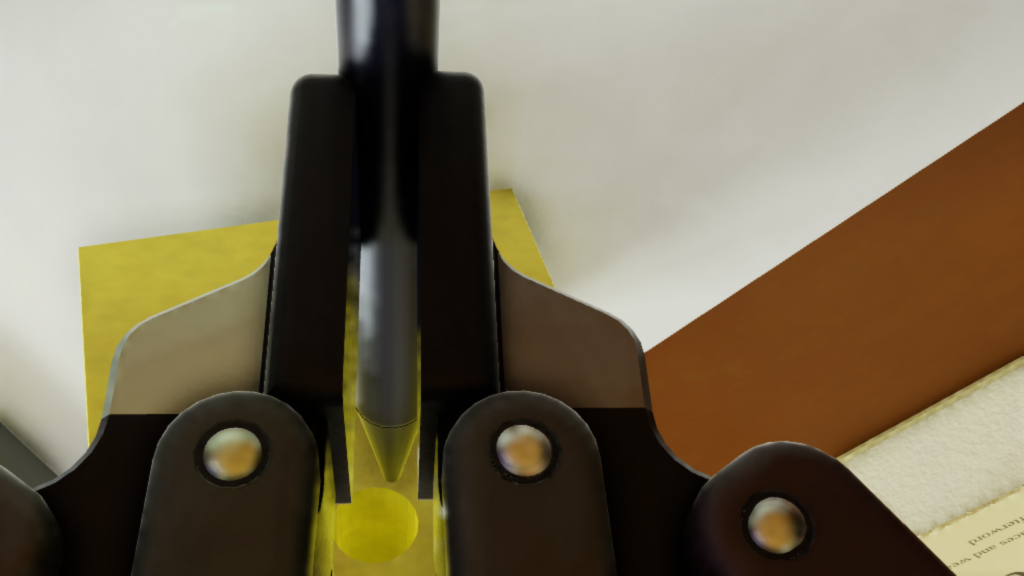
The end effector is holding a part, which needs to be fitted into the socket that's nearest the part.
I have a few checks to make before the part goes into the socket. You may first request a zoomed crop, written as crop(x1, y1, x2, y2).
crop(260, 230, 590, 560)
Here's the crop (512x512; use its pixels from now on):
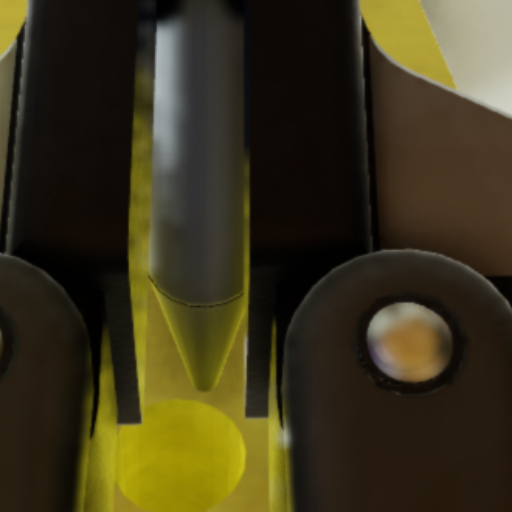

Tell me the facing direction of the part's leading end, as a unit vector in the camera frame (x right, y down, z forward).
[-0.07, 0.68, 0.73]

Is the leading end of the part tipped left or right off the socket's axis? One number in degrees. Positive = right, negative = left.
1

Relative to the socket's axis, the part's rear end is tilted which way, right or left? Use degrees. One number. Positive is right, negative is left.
-1

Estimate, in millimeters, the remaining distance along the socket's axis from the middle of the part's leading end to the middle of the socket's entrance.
3 mm

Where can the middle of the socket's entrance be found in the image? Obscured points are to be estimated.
(178, 456)

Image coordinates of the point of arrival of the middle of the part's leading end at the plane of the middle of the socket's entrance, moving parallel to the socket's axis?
(204, 400)

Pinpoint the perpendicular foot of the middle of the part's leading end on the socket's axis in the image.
(178, 437)

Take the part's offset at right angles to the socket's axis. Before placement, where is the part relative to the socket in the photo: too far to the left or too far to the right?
It's too far to the right.

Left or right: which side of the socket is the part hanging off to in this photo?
right

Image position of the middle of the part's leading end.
(204, 381)

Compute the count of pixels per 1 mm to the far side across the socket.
9.3

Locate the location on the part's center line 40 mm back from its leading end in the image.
(202, 98)

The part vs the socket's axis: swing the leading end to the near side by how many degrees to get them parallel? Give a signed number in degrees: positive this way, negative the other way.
1

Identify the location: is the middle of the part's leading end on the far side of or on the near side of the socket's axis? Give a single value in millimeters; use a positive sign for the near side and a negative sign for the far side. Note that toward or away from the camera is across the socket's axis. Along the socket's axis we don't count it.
-6
